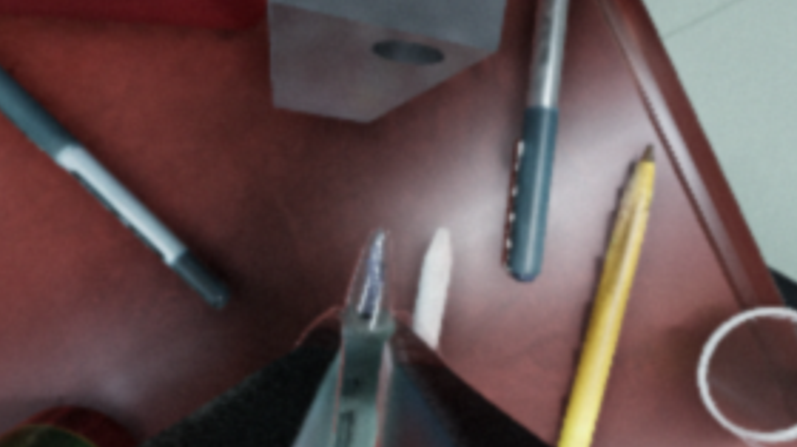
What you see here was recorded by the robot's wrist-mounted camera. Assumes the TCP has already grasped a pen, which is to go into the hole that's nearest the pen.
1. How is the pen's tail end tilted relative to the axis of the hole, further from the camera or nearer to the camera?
further

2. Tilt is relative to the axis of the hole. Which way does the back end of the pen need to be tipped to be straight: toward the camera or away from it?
The back end needs to be tipped toward the camera.

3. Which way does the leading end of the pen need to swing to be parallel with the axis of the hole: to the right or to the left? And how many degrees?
left, 1°
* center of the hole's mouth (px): [407, 53]
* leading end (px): [380, 229]
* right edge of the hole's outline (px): [444, 58]
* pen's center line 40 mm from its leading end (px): [352, 414]
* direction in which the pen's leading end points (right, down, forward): [0.14, -0.93, -0.35]
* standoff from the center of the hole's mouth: 29.2 mm
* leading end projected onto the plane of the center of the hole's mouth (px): [405, 53]
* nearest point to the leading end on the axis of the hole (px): [382, 229]
